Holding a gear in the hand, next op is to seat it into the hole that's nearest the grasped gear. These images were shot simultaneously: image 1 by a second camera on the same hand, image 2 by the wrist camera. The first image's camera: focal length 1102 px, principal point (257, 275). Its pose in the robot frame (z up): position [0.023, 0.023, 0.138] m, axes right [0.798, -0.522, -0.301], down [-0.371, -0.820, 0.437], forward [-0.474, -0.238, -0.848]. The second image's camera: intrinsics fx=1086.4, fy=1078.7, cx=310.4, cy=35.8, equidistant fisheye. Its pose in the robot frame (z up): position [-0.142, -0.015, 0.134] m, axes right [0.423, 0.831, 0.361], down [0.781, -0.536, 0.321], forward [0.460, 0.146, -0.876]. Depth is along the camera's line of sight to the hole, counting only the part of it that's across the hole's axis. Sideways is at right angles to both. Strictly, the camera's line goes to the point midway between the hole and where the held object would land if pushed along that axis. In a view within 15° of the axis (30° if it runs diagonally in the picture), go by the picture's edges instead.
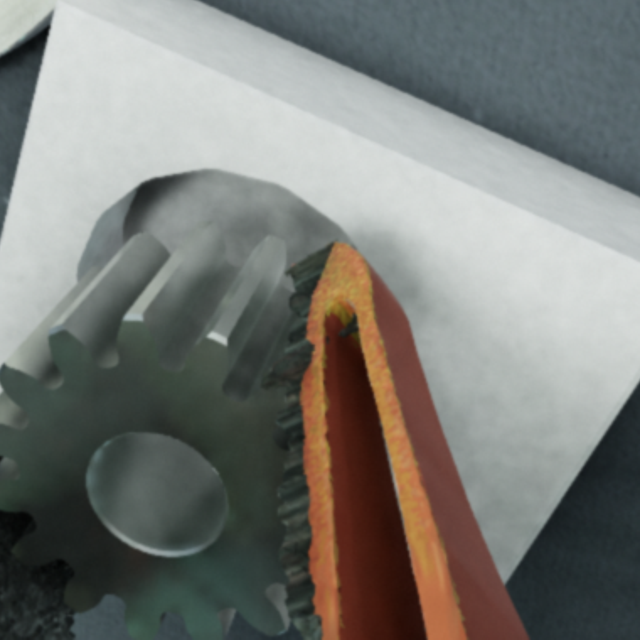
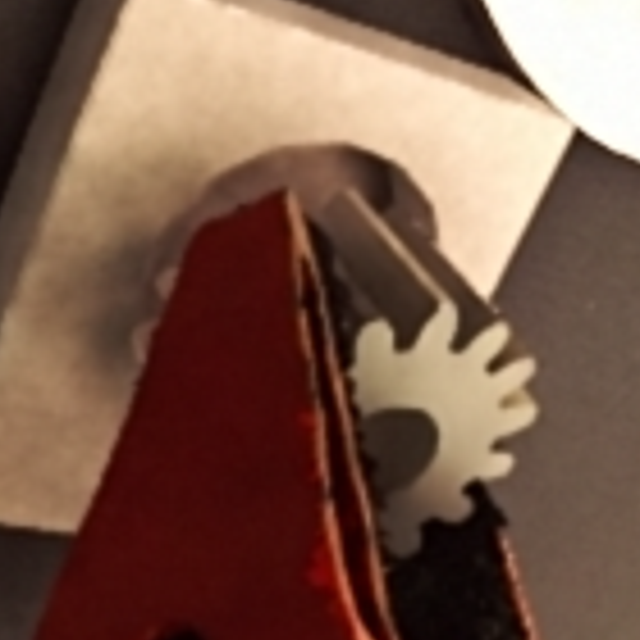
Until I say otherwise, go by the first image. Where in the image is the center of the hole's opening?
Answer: (227, 325)
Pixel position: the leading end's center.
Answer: (221, 376)
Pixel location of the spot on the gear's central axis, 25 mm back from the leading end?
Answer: (157, 493)
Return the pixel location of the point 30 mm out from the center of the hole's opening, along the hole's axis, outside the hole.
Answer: (137, 458)
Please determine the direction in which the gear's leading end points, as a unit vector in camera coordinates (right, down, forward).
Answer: [0.24, -0.41, 0.88]
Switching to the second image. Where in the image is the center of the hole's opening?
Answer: (296, 287)
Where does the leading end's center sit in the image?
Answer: (290, 329)
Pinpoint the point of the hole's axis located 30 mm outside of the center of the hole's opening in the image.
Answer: (390, 422)
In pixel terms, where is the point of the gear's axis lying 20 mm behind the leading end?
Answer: (355, 429)
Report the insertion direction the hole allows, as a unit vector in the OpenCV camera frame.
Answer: [-0.36, -0.32, 0.88]
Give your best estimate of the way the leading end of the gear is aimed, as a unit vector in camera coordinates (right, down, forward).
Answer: [-0.39, -0.38, 0.84]
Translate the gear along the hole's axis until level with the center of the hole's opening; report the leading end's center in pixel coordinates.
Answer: (272, 300)
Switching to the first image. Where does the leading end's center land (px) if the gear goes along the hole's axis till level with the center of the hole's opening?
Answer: (239, 348)
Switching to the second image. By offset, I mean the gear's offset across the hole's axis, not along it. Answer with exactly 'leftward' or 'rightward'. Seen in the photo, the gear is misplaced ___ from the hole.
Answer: leftward
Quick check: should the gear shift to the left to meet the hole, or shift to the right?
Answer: It should shift to the right.
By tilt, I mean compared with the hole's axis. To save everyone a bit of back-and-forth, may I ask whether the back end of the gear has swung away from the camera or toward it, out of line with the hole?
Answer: Away
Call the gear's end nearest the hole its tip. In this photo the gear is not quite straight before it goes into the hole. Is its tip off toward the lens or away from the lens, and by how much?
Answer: Toward the lens, 4°
